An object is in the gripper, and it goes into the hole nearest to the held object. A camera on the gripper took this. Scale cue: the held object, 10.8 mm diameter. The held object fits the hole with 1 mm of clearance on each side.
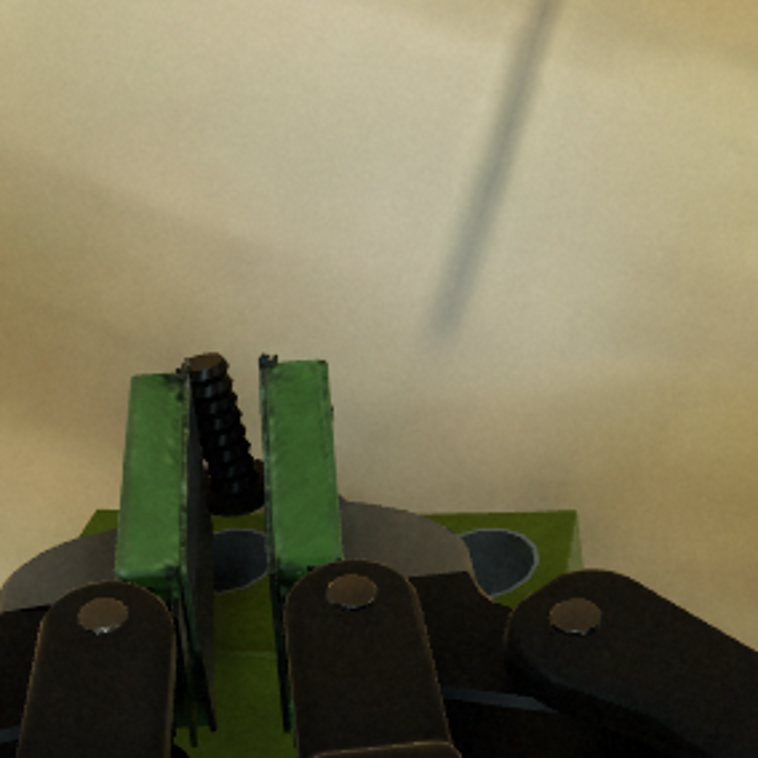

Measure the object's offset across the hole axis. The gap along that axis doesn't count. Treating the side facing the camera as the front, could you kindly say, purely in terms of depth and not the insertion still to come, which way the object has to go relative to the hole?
Toward the back
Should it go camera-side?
No.
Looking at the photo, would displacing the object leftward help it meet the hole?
Yes
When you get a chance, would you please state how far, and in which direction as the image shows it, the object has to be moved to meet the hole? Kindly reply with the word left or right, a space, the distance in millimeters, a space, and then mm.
left 3.7 mm
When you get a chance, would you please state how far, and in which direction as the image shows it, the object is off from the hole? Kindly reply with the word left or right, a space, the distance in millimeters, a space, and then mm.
right 3.7 mm
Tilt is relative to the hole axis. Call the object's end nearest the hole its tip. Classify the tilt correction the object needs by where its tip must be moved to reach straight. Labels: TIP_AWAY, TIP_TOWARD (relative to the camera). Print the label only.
TIP_AWAY
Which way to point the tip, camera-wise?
Away from the camera.
